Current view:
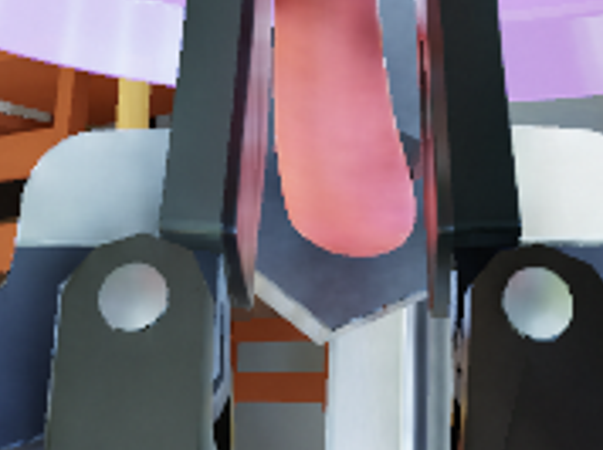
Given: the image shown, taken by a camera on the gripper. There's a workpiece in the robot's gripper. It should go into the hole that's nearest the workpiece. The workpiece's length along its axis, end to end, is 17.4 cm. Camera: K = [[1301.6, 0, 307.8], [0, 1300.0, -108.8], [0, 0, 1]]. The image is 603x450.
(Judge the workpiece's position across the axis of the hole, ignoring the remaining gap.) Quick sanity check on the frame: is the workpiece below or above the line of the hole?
Below
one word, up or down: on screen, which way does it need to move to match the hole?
up
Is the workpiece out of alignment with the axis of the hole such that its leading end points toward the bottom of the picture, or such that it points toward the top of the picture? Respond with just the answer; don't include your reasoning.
down
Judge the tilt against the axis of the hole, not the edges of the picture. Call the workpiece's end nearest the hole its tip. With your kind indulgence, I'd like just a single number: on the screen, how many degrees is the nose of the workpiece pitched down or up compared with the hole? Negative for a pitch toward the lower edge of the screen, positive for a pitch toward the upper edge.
-14°
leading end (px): [352, 250]
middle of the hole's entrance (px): [350, 151]
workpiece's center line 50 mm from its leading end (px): [346, 98]
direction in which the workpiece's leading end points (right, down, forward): [0.04, 0.60, 0.80]
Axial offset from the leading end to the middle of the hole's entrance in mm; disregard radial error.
Can't tell exactly when looking along the axis: roughly 0 to 15 mm. A look from the side would settle it.
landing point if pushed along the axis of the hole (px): [352, 250]
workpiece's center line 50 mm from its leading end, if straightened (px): [384, 196]
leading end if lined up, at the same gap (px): [350, 150]
